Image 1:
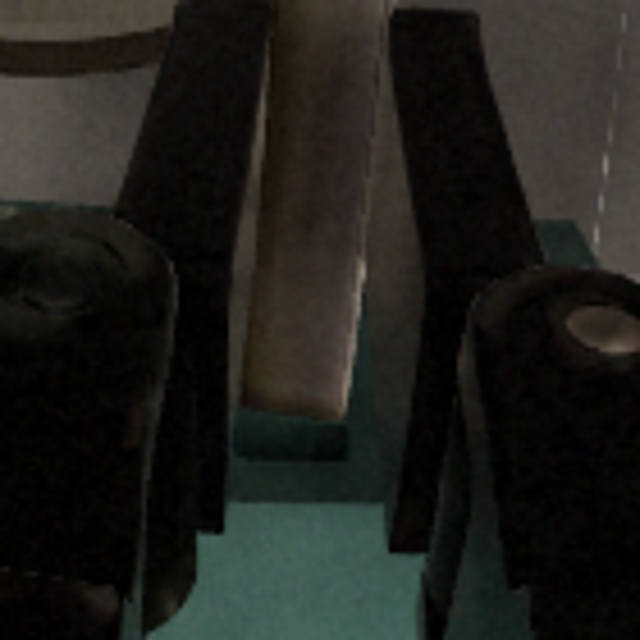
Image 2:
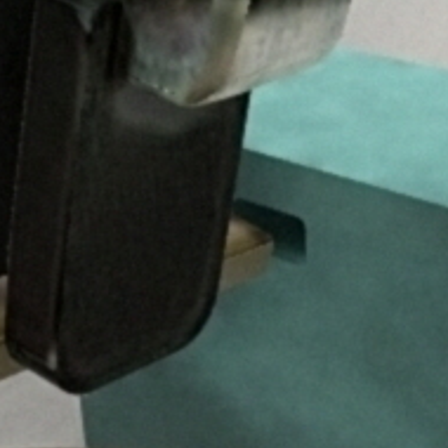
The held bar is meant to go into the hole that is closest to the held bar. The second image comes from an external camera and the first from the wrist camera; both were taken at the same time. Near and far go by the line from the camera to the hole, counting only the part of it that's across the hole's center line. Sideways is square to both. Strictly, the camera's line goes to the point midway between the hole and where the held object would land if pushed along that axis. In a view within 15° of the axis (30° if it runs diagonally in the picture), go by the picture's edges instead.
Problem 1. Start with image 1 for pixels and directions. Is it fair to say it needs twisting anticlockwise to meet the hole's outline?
Yes

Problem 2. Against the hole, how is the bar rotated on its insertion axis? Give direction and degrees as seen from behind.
Clockwise 11°

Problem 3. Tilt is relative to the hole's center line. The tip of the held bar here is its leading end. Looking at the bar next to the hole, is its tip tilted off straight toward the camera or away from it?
Its tip is tilted off away from the camera.

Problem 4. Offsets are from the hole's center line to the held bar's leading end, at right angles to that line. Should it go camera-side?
No.

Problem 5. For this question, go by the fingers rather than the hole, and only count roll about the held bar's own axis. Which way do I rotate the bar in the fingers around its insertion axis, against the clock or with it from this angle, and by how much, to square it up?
Against the clock, 6°

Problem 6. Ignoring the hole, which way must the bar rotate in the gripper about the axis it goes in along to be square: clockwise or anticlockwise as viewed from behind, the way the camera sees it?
anticlockwise
